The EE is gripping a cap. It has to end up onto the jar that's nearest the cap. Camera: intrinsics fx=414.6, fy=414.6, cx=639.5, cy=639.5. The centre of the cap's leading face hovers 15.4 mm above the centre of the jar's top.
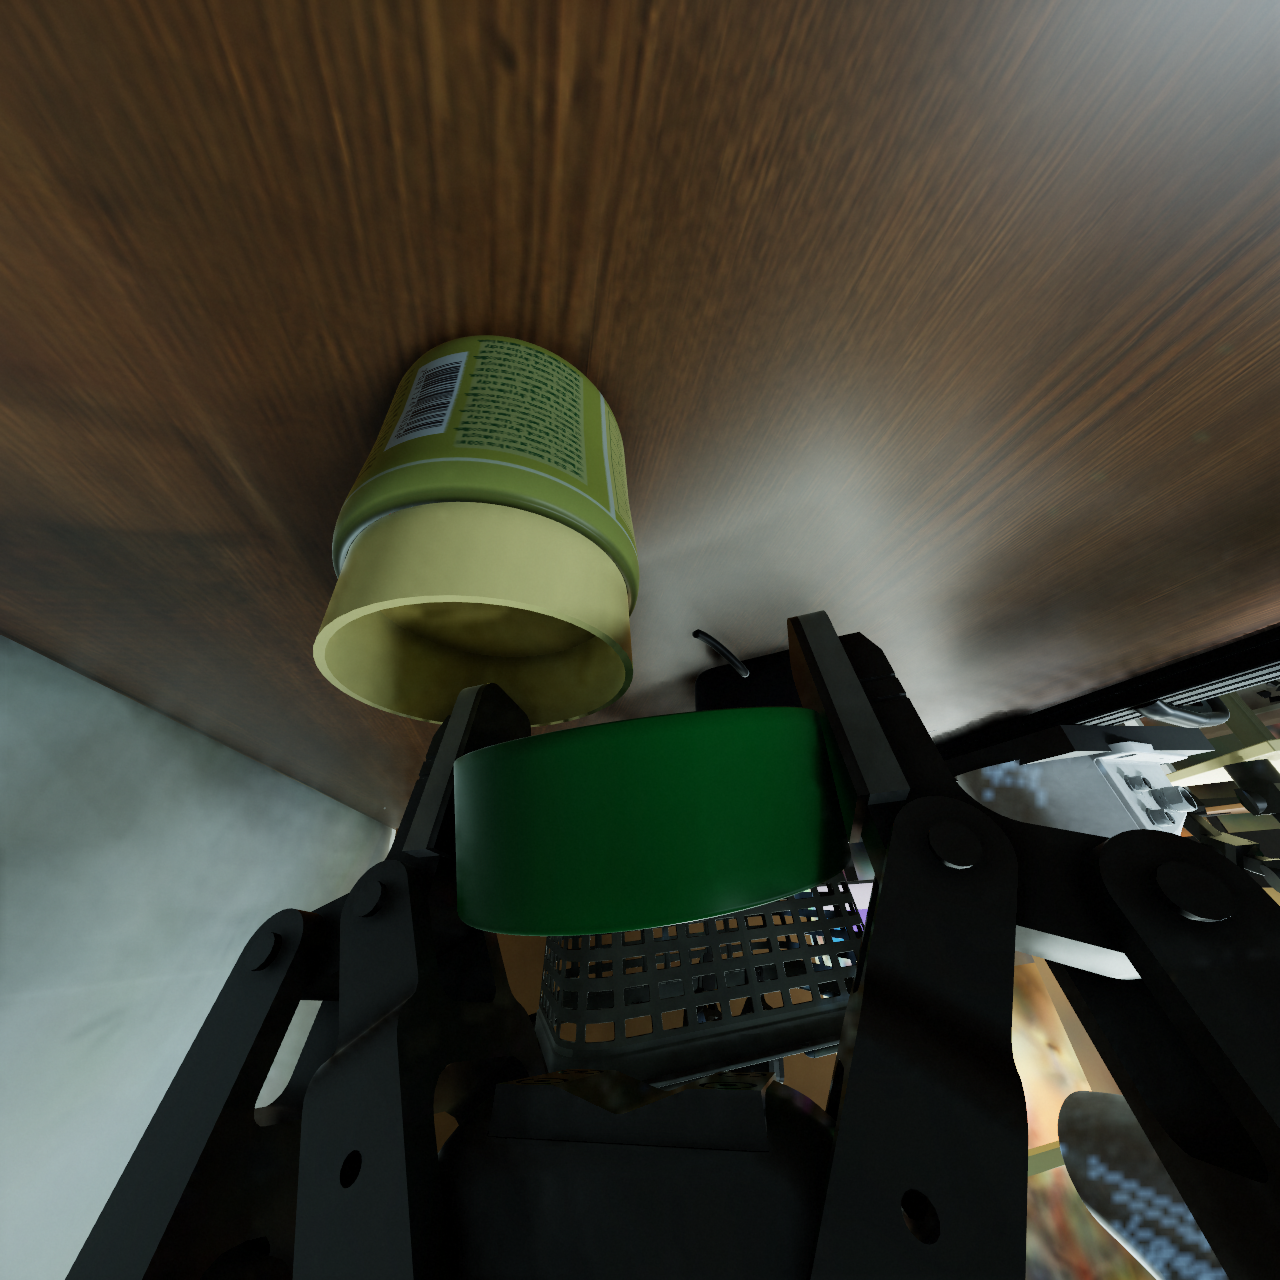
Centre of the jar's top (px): (489, 681)
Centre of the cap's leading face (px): (639, 744)
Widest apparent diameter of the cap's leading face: 368 px
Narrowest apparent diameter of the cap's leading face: 40 px
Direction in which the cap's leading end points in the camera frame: [-0.13, -0.93, 0.33]
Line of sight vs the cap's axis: 84.5 degrees
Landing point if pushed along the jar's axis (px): (634, 675)
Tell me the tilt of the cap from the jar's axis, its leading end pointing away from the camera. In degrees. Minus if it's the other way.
-9.9
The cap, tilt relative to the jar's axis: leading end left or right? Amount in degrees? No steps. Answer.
Left, 5.0 degrees
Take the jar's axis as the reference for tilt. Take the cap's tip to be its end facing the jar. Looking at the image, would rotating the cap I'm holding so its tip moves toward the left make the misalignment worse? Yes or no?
Yes
